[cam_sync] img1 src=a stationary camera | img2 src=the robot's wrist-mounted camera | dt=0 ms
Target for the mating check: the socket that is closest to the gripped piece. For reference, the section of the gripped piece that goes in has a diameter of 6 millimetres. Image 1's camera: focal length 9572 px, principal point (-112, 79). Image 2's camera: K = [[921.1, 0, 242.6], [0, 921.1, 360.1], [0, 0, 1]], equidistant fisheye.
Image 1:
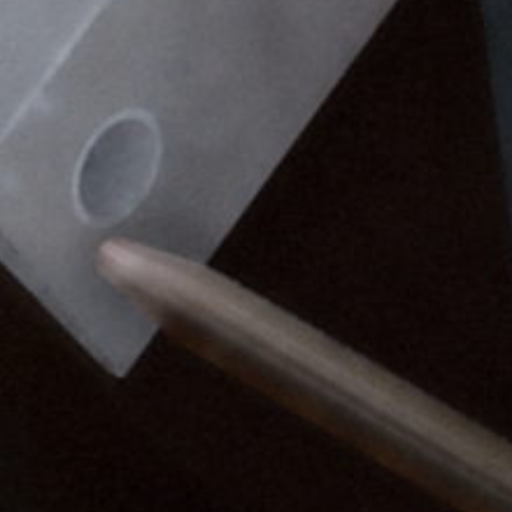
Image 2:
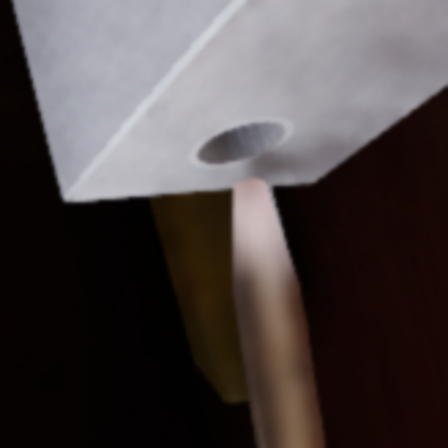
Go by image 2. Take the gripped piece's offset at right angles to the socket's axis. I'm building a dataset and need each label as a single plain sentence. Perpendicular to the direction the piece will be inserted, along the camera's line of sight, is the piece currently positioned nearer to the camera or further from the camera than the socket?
It is positioned further from the camera.

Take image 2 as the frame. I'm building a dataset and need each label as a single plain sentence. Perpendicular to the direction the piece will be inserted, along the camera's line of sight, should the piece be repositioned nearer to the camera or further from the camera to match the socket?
It should be repositioned nearer to the camera.

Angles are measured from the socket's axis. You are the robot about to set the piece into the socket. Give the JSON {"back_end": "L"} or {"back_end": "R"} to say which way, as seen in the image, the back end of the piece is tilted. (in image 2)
{"back_end": "L"}

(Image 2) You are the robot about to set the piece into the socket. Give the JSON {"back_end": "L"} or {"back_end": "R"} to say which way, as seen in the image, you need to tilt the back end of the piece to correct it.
{"back_end": "R"}

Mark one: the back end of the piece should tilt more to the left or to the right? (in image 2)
right
